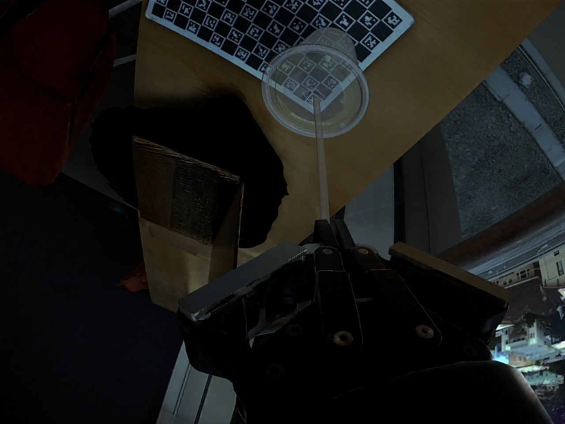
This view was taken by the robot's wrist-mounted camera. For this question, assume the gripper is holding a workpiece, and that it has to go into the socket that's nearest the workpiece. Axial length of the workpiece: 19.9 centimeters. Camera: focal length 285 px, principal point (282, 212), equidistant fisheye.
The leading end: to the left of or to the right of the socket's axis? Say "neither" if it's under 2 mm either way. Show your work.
Leading end at (315, 96), socket at (312, 96)
Gap along the axis ≈ 2.8 mm
Pushed straight in, it lands at (316, 95)
Its miss has a component of 3.1 px to the right
Scale that way ≈ 1.1 px/mm
Offset = 3.1 / 1.1 = 2.8 mm
So: right
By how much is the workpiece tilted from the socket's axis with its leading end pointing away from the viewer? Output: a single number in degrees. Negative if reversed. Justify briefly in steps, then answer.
Leading end at (315, 96)
50 mm back along its center line: (319, 136)
If it were straight, that would be at (306, 129)
The difference has a component of 4.1 px away from the viewer
At about 0.99 px/mm, that's 4.1 / 0.99 = 4.1 mm
Its back end leans asin(4.1 / 50) = 5° that way, so its leading end points toward the viewer
So: -5
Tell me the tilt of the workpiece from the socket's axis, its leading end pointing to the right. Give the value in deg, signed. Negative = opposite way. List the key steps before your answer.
Leading end at (315, 96)
50 mm back along its center line: (319, 136)
If it were straight, that would be at (306, 129)
The difference has a component of 14.4 px to the right
At about 1.29 px/mm, that's 14.4 / 1.29 = 11.2 mm
Its back end leans asin(11.2 / 50) = 13° that way, so its leading end points to the left
So: -13
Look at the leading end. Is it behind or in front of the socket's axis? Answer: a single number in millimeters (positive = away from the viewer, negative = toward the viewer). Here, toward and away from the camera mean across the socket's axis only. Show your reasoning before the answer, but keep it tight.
Leading end at (315, 96), socket at (312, 96)
Gap along the axis ≈ 2.8 mm
Pushed straight in, it lands at (316, 95)
Its miss has a component of 2.7 px toward the viewer
Scale that way ≈ 0.91 px/mm
Offset = 2.7 / 0.91 = 3.0 mm
So: -3.0
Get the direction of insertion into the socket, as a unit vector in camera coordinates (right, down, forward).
[0.23, -0.80, 0.56]
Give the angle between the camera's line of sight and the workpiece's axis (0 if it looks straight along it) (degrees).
39
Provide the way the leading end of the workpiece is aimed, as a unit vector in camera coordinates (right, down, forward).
[0.02, -0.88, 0.47]
